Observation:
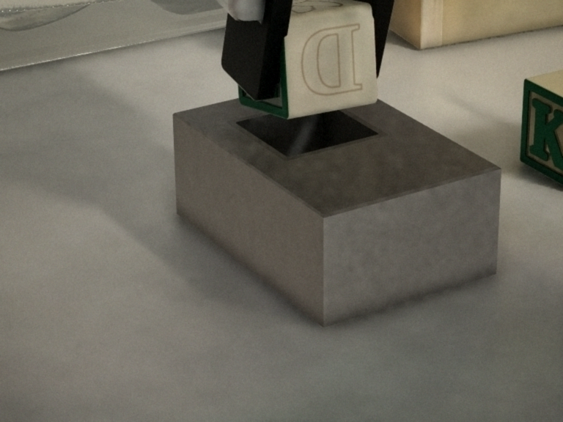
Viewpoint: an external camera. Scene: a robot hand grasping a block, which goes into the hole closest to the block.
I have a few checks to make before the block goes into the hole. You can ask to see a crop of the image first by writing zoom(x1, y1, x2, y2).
zoom(230, 0, 470, 240)
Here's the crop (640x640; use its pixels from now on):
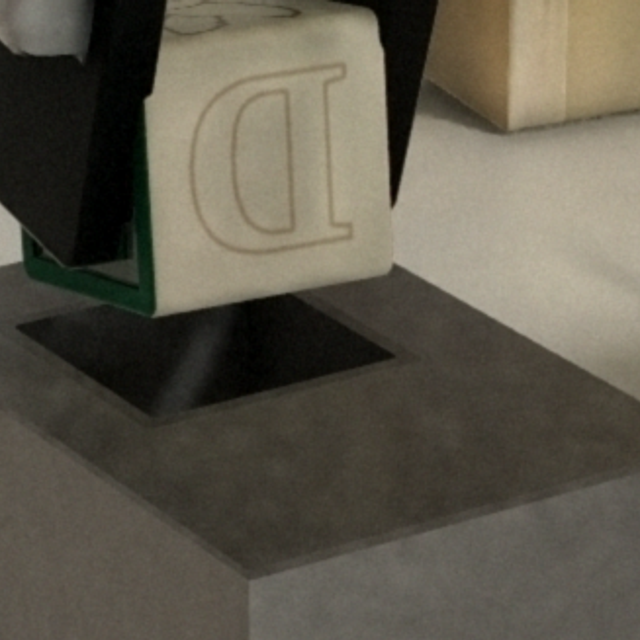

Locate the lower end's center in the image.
x=206, y=277

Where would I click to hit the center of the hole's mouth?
x=203, y=341

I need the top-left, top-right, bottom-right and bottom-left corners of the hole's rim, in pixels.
x=12, y=326, x=249, y=269, x=398, y=357, x=154, y=419

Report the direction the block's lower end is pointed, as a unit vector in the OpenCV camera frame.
[0.06, 0.96, 0.27]

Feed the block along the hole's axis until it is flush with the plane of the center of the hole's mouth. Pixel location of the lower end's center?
x=207, y=339

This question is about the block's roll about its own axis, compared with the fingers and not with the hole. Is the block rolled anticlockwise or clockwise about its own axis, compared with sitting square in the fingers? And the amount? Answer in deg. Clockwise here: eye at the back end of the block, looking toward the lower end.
2 degrees clockwise

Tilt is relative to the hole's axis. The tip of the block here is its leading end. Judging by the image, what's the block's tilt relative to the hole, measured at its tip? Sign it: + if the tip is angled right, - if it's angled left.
3°

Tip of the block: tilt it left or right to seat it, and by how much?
Left by 3°

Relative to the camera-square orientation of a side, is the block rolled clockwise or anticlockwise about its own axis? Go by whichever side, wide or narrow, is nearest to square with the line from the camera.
Anticlockwise

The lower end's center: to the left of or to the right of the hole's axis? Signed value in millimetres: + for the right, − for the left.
0.4

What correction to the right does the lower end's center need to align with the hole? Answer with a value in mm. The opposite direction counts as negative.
-0.4

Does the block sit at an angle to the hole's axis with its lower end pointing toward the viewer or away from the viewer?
Toward

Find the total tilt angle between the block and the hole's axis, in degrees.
10
